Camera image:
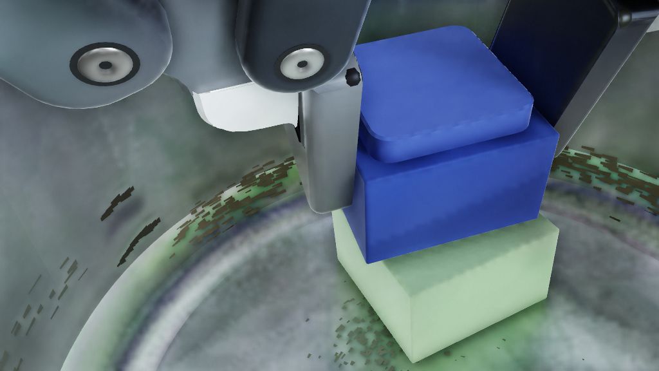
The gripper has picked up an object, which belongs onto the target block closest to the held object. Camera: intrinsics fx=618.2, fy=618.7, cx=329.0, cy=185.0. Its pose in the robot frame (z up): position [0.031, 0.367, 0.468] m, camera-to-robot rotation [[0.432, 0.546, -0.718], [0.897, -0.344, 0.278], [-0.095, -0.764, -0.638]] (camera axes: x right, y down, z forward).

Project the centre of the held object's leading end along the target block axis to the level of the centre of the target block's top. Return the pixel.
(418, 207)
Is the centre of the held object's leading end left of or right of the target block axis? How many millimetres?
Left, 3.6 mm
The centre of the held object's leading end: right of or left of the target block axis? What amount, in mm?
Left, 3.6 mm
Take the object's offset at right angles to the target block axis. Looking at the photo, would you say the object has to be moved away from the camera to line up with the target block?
No
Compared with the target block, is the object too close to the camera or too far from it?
Too far
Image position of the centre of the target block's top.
(437, 210)
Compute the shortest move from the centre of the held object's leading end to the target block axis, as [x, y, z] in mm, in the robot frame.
[2.6, 2.7, 0.0]
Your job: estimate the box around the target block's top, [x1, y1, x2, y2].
[327, 141, 561, 299]
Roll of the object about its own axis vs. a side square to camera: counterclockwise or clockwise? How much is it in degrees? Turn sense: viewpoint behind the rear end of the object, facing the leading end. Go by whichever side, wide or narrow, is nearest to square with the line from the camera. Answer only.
Counterclockwise, 25 degrees
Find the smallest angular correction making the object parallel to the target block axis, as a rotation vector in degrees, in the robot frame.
[0, -5, 0]
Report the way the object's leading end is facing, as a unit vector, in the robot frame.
[-0.08, -0.01, -1.00]
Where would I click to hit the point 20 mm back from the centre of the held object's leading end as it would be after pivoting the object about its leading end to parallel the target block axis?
(418, 89)
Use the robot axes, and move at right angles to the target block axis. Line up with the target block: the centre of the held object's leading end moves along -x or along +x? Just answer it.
+x
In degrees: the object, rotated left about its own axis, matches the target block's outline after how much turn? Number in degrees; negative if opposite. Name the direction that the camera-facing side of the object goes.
-9
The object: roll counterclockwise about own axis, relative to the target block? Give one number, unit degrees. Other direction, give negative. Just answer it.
-9
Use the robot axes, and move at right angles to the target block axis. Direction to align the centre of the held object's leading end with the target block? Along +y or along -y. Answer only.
+y
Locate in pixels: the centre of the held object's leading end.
(418, 181)
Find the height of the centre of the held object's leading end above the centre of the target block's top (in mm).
6.5 mm
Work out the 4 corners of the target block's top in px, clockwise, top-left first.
(327, 192), (458, 141), (561, 229), (410, 299)
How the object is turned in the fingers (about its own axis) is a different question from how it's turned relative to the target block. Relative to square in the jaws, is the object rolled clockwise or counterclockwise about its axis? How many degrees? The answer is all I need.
Counterclockwise, 1 degree
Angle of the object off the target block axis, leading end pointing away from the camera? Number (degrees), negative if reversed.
4
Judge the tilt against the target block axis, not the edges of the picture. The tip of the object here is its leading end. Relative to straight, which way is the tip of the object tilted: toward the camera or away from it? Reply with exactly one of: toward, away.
away
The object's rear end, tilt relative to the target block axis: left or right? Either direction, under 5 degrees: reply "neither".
neither
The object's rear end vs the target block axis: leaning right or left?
Right
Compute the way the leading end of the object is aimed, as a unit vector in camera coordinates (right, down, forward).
[0.05, 0.72, 0.69]
